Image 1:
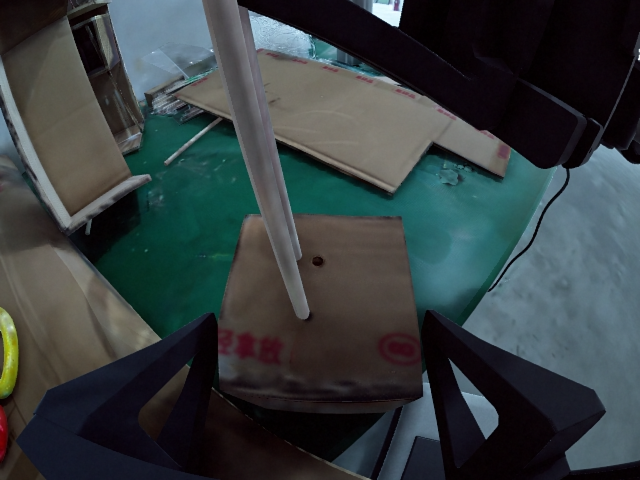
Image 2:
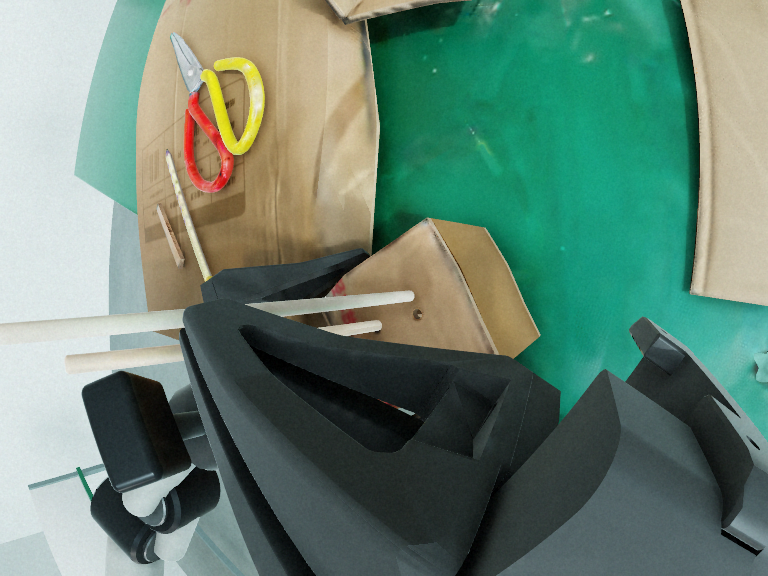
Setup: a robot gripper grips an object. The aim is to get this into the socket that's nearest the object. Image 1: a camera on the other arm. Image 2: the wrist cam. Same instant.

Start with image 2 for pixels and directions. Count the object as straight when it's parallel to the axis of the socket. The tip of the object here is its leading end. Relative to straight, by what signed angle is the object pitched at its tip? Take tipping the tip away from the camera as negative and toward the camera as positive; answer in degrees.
+3°

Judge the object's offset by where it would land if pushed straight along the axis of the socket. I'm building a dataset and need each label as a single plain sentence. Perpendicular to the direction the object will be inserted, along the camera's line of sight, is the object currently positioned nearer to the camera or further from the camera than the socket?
It is positioned further from the camera.

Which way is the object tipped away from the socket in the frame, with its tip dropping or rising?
dropping

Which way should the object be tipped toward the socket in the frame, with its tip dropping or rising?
rising

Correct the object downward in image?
Yes

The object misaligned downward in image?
No

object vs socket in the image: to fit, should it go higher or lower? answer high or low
low
